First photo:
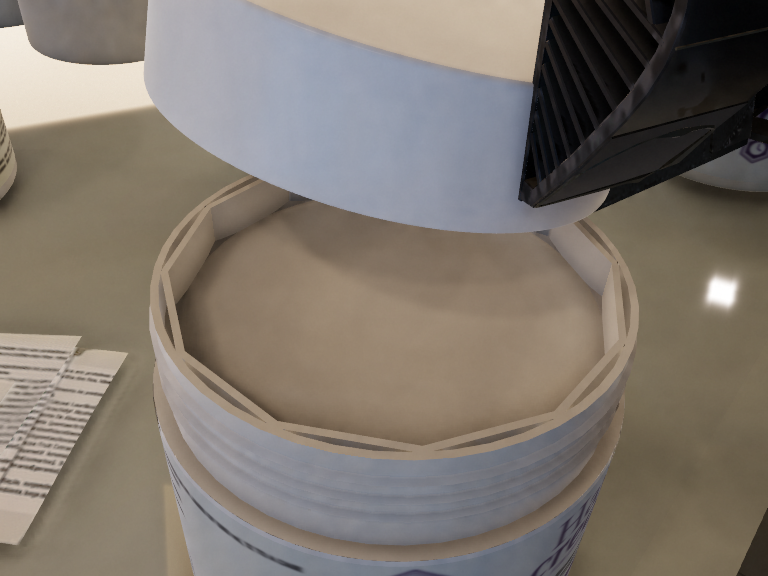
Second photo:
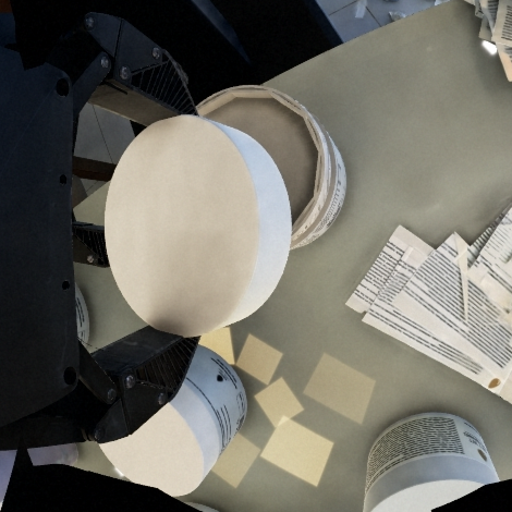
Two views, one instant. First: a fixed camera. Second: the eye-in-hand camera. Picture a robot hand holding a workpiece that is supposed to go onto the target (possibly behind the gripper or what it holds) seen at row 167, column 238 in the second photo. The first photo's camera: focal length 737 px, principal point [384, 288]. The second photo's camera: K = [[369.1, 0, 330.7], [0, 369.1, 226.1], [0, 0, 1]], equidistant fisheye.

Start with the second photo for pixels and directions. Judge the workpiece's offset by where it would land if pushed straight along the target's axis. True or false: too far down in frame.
True

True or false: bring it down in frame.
False

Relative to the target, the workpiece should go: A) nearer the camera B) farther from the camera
A

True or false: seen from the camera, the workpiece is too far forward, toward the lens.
False

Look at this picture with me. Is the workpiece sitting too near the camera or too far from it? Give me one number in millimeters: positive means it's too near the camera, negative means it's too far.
-6.9 mm

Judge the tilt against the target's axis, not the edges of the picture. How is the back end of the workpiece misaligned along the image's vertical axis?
Tilted down

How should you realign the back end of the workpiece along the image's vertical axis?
Tilt it up

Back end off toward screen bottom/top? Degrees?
Toward screen bottom, 2°

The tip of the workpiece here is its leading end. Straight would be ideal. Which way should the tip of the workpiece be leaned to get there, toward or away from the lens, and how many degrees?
Away from the lens, 13°

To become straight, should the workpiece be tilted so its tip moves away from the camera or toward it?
It should be tilted so its tip moves away from the camera.
